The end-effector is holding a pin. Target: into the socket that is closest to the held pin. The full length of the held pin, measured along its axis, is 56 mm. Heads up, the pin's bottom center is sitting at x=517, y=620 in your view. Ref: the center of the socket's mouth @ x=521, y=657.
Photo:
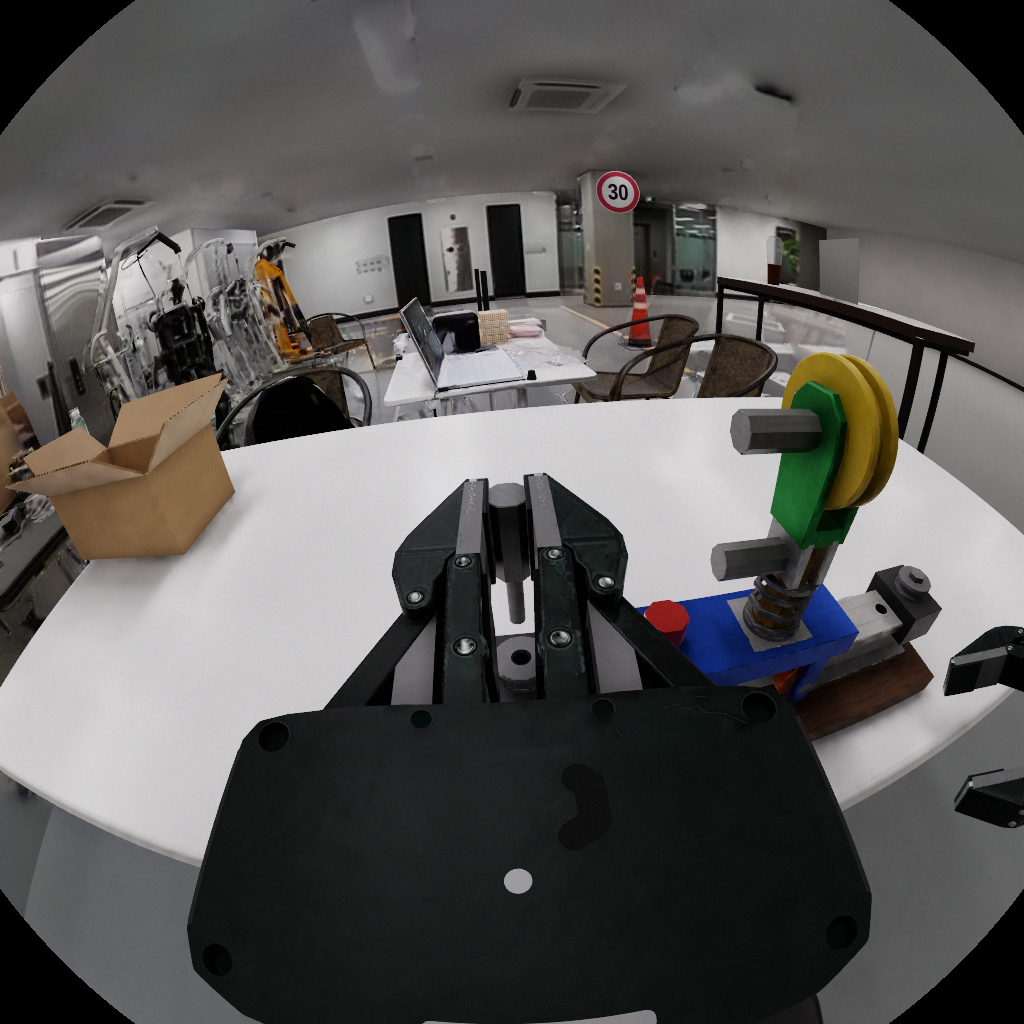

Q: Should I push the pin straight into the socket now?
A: Yes. It's lined up and straight, so slide it straight in.
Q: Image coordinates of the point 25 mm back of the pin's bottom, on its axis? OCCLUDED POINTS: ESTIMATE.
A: x=513, y=571
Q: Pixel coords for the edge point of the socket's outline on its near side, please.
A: x=521, y=664
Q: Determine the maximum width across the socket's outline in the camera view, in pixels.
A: 17
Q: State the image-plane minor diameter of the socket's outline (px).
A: 13
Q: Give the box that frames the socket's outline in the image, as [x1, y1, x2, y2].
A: [512, 650, 529, 664]
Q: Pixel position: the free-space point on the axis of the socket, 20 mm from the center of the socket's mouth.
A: x=518, y=625
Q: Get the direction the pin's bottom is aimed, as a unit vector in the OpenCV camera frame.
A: [0.07, 0.83, 0.55]
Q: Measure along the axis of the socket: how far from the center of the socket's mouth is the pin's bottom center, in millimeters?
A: 23.9 mm
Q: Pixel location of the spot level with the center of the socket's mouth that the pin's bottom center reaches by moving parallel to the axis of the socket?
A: x=521, y=658
